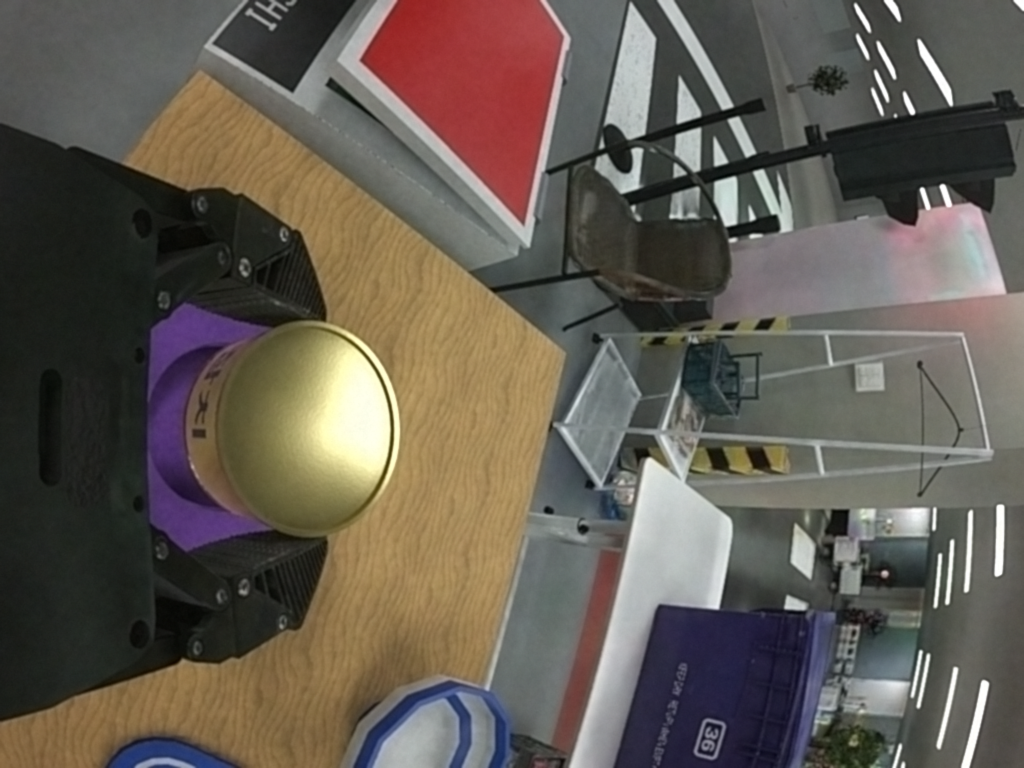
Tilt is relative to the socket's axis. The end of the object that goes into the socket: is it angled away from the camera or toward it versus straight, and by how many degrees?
Toward the camera, 6.1°

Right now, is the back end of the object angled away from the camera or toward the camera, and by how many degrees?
Away from the camera, 6.1 degrees

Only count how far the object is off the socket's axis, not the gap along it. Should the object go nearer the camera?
Yes
